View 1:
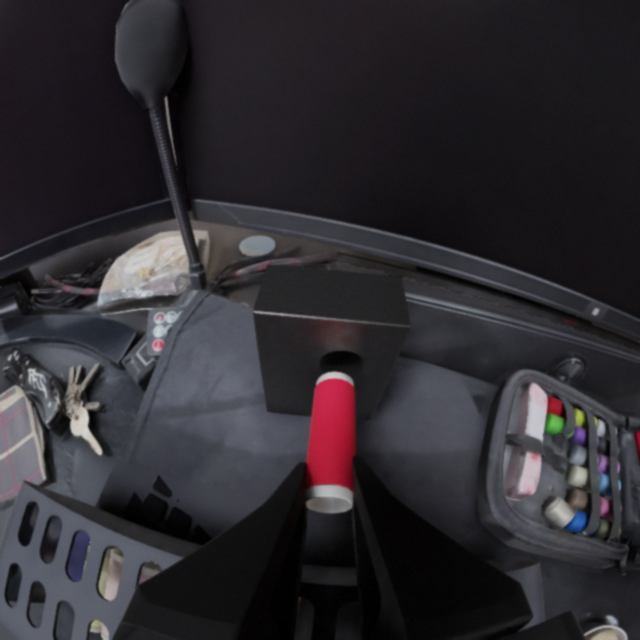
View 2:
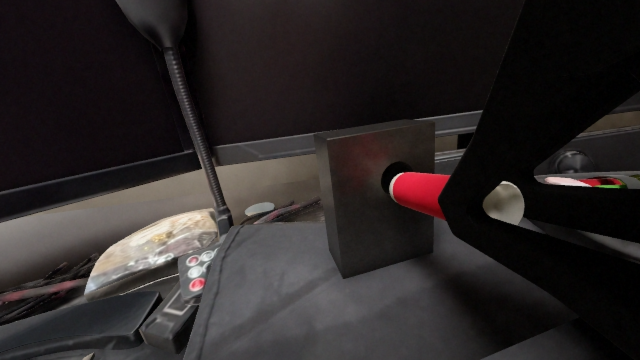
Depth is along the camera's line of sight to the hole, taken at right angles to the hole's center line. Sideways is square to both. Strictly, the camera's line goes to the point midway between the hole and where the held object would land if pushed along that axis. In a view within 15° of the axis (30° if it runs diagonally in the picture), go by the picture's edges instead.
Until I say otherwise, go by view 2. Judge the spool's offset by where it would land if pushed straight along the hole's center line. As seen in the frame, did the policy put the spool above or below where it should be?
Below
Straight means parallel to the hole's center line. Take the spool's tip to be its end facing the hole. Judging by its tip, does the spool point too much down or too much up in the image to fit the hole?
down
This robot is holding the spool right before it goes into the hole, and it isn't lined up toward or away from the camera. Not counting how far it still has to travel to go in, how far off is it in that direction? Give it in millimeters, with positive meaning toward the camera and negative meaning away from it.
+1 mm
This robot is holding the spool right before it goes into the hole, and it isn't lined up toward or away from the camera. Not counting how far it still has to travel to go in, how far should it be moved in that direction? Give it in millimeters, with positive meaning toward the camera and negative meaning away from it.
-1 mm
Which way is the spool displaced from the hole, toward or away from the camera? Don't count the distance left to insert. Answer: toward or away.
toward
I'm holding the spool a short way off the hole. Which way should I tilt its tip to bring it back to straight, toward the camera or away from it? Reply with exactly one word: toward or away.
toward
